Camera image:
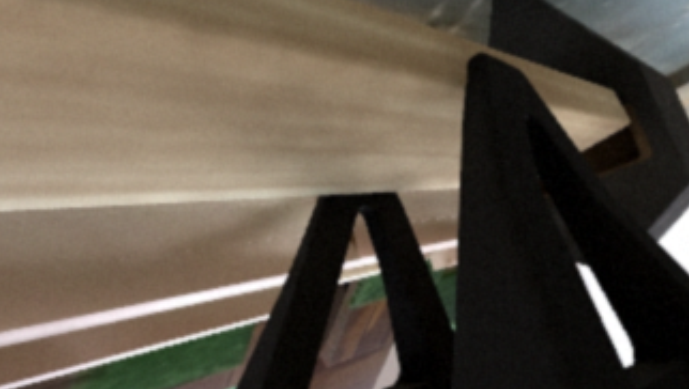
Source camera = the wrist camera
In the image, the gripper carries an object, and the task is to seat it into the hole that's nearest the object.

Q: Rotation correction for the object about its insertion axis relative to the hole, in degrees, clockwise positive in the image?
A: +6
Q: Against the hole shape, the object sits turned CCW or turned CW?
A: CCW
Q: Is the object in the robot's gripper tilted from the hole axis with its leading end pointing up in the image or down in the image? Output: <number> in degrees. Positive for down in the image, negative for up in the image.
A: 1
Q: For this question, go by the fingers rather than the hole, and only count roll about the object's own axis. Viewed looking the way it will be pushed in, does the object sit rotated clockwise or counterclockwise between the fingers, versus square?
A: counterclockwise
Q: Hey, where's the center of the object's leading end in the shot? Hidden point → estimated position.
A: (564,140)
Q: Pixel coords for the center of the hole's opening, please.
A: (565,160)
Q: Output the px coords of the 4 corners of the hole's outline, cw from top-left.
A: (505,164), (621,109), (642,156), (518,204)
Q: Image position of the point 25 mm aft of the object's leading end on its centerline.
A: (528,137)
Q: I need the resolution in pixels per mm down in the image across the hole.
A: 2.7
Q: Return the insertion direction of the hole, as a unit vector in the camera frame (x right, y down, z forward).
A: [0.67, 0.02, 0.74]
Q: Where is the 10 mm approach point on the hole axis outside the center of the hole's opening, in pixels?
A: (552,160)
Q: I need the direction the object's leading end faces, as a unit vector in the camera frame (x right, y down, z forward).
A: [0.68, 0.04, 0.73]
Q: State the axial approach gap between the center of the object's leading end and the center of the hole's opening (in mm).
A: 3
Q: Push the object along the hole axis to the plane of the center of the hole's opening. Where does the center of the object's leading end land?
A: (568,141)
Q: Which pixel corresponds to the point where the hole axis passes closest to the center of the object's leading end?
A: (562,160)
